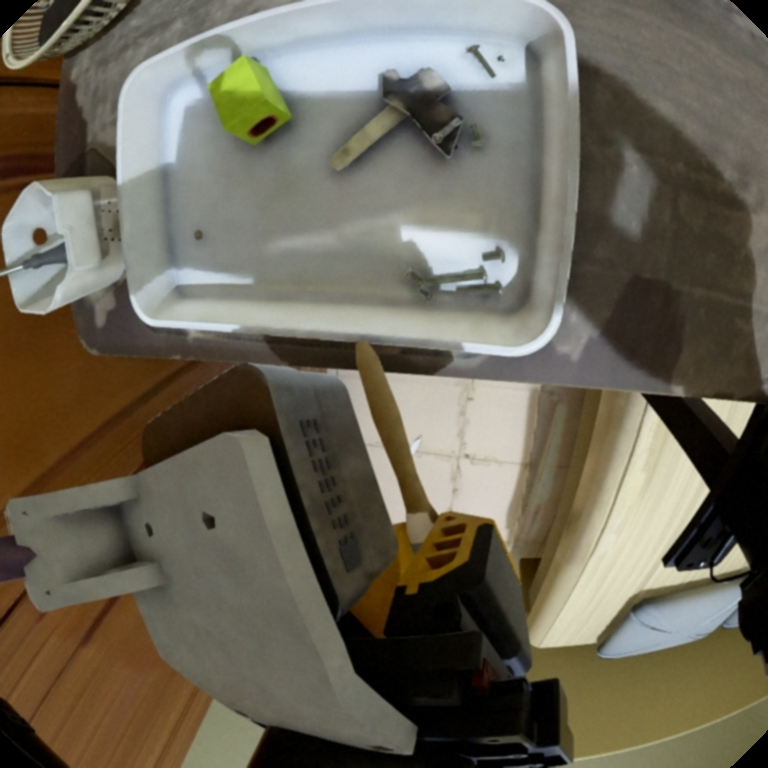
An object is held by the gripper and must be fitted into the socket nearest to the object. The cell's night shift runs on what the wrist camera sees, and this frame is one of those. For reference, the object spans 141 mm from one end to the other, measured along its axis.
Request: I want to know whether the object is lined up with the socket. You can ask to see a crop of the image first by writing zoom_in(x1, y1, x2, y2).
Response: zoom_in(90, 40, 490, 440)
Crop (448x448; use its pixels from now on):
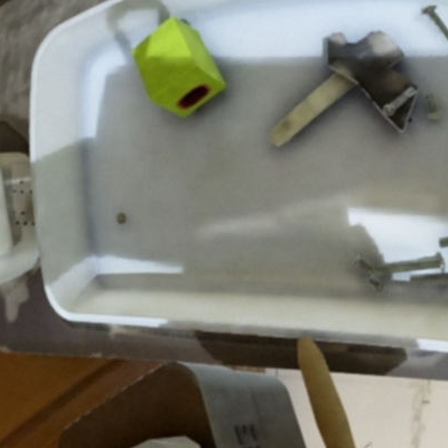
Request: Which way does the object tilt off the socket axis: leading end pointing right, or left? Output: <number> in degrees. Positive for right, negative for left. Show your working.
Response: Leading end at (303, 339)
30 mm back along its center line: (328, 410)
If it were straight, that would be at (335, 406)
The difference has a component of 7.7 px left
At about 2.52 px/mm, that's 7.7 / 2.52 = 3.1 mm
Its back end leans asin(3.1 / 30) = 6° that way, so its leading end points right
Answer: 6
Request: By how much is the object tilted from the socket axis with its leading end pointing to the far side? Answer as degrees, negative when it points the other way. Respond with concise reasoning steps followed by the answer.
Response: If it were straight, the object would be seen about 89° from end-on
It's seen about 74° from end-on
Its back end leans 89 - 74 = 15° to the near side, so its leading end points to the far side
Answer: 15
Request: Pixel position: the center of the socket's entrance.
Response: (193, 97)
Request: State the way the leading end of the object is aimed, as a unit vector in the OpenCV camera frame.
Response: [-0.32, -0.93, 0.15]
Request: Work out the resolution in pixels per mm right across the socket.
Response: 2.2
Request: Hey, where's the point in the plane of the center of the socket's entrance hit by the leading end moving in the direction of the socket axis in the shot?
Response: (194, 101)
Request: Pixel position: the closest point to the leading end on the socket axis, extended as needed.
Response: (305, 338)
